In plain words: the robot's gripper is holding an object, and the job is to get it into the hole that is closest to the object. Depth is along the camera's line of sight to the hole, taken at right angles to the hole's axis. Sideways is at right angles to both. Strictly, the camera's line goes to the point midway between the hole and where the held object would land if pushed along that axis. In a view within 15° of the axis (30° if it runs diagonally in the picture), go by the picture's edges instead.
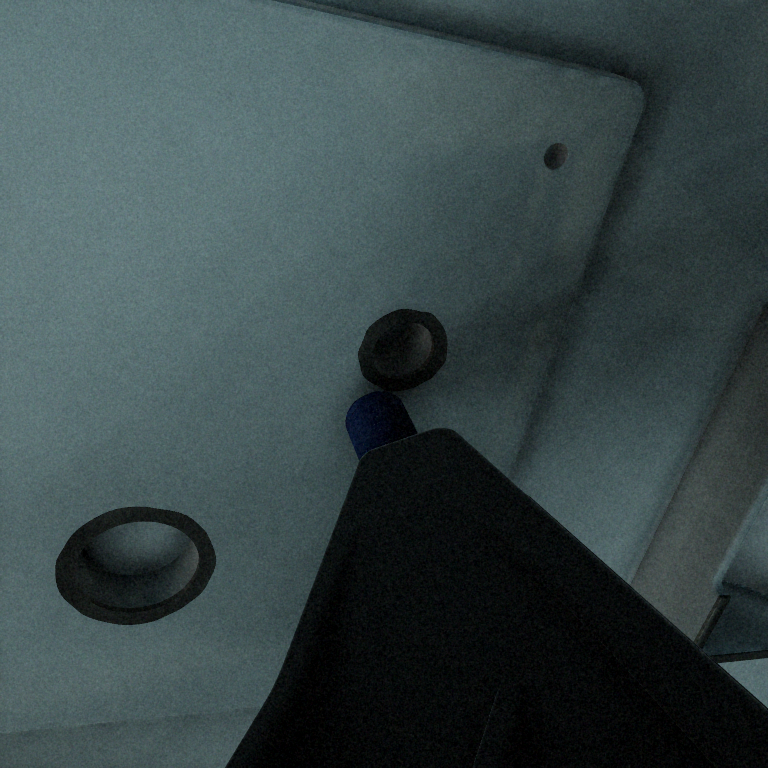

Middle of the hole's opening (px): [403, 351]
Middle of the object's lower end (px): [374, 415]
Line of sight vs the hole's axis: 34°
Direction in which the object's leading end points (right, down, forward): [-0.25, -0.52, 0.82]
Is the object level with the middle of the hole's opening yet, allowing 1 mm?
No
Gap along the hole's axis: 5 mm
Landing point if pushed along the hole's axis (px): [363, 395]
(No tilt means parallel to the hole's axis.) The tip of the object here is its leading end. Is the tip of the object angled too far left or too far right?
Too far right
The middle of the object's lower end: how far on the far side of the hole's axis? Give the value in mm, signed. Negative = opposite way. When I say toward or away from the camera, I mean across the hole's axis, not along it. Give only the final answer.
3
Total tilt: 3°
